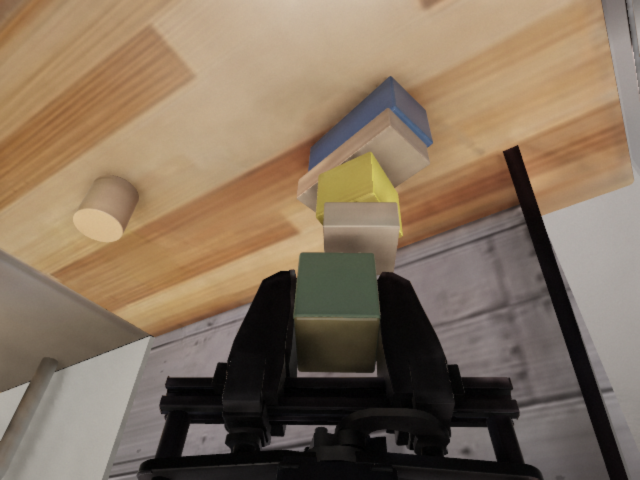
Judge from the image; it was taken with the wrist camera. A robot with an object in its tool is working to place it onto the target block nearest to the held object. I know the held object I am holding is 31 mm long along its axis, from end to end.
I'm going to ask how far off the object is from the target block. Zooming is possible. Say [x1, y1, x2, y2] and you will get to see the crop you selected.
[250, 200, 480, 430]
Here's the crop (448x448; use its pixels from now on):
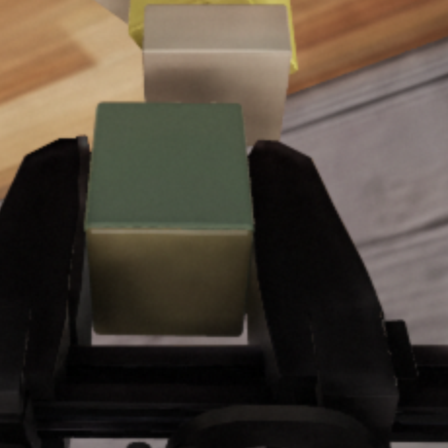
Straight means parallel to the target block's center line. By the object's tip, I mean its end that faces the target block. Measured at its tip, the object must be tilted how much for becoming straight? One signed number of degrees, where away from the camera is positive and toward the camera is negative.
-7°
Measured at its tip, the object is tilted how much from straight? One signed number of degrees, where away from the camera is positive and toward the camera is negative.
+7°
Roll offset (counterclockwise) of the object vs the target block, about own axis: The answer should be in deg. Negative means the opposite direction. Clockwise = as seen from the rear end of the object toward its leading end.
-1
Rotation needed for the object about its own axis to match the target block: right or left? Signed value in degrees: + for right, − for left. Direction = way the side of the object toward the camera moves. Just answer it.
-1
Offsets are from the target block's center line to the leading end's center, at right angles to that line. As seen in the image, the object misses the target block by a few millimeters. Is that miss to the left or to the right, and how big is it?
To the left, 9.3 mm
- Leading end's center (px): [168, 157]
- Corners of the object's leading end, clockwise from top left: [95, 98], [243, 99], [233, 209], [102, 208]
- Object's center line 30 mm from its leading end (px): [168, 283]
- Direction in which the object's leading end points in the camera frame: [0.03, -0.64, 0.77]
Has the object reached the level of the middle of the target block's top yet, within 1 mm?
No
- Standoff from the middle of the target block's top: 14.0 mm
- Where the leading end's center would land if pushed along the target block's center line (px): [169, 103]
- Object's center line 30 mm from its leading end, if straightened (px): [165, 296]
